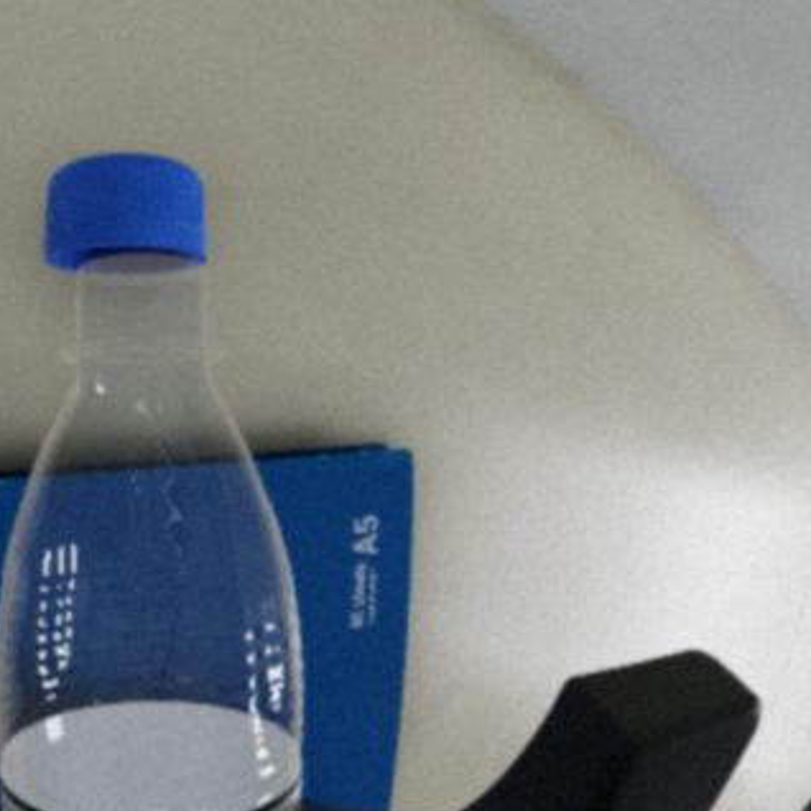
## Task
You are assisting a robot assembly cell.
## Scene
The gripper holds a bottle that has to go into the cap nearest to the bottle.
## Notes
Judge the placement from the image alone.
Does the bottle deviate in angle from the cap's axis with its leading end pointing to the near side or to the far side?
far side
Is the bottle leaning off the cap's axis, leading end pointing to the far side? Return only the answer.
yes
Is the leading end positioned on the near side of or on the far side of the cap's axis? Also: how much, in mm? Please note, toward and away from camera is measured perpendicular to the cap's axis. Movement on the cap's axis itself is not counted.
Hard to tell from this view: probably between 0.0 mm and 11.0 mm to the far side. A closer look or another angle would help.
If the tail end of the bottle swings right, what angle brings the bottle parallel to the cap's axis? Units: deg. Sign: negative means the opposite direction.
-1
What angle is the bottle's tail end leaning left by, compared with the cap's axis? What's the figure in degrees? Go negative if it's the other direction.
-1
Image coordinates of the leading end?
[141, 270]
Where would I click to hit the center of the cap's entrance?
[125, 260]
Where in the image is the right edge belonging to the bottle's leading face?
[205, 270]
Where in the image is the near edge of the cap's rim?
[124, 246]
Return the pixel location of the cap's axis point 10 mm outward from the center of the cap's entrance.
[125, 311]
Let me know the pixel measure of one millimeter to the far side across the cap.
1.0
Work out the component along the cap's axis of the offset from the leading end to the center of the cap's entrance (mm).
1.5 mm
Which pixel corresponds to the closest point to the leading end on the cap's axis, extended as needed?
[125, 268]
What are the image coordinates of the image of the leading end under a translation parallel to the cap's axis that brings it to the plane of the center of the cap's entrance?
[141, 263]
